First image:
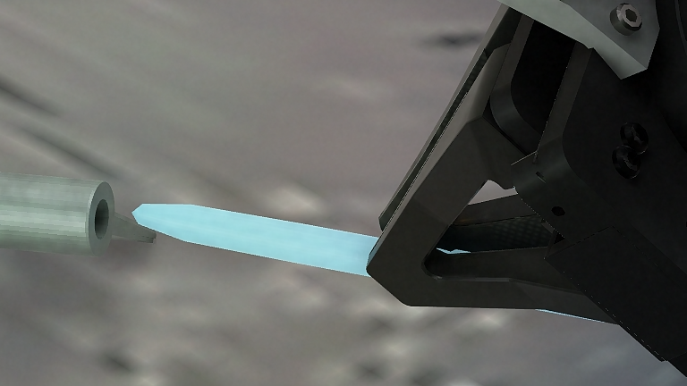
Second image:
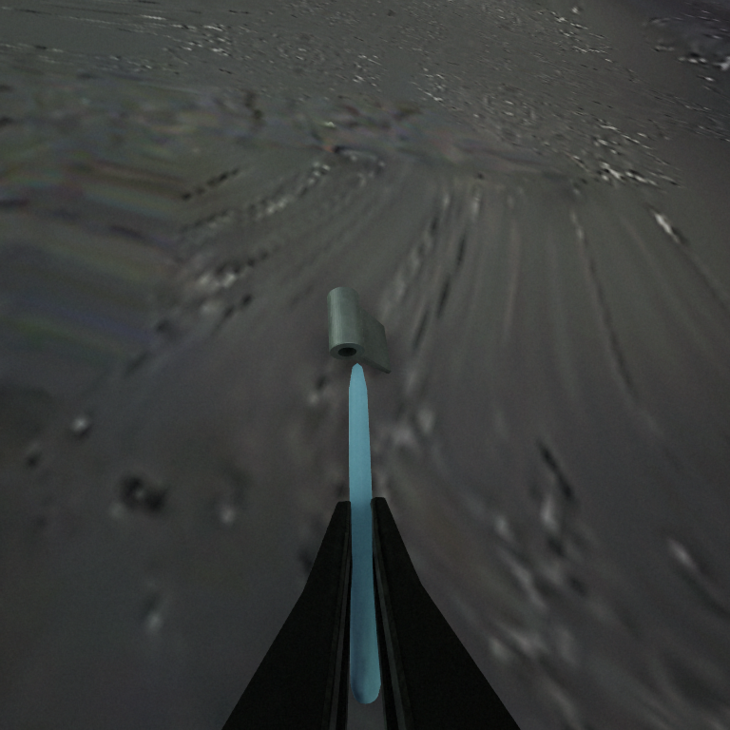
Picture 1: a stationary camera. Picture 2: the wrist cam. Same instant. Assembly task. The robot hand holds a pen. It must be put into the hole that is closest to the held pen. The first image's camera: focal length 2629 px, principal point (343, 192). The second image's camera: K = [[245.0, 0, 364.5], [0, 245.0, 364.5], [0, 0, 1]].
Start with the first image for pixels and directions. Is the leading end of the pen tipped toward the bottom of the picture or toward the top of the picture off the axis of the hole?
Up

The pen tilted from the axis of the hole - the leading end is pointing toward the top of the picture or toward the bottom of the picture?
Up

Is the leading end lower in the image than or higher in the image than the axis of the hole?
Higher

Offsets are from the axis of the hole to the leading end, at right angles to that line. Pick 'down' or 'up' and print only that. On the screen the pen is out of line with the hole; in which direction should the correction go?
down

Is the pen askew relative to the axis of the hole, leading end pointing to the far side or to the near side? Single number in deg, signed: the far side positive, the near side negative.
-1

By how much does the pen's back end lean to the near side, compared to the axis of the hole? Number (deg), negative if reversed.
-1

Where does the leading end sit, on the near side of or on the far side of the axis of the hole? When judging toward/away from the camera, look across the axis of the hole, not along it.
Far side

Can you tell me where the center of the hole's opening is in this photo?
(101, 219)

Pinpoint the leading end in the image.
(131, 212)

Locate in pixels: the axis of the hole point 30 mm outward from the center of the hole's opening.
(234, 231)

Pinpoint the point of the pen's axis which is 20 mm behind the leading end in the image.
(219, 228)

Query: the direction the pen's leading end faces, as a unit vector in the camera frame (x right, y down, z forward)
[-0.95, -0.17, 0.24]

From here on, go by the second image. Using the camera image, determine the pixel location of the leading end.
(357, 363)

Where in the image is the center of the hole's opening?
(347, 352)

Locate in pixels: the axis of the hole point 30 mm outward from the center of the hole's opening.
(352, 415)

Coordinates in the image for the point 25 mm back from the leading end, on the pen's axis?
(358, 417)

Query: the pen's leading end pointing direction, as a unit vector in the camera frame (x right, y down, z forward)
[-0.04, -0.93, 0.37]

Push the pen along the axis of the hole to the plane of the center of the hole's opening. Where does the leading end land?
(356, 352)

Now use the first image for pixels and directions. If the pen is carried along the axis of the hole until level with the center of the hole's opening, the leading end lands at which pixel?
(108, 210)
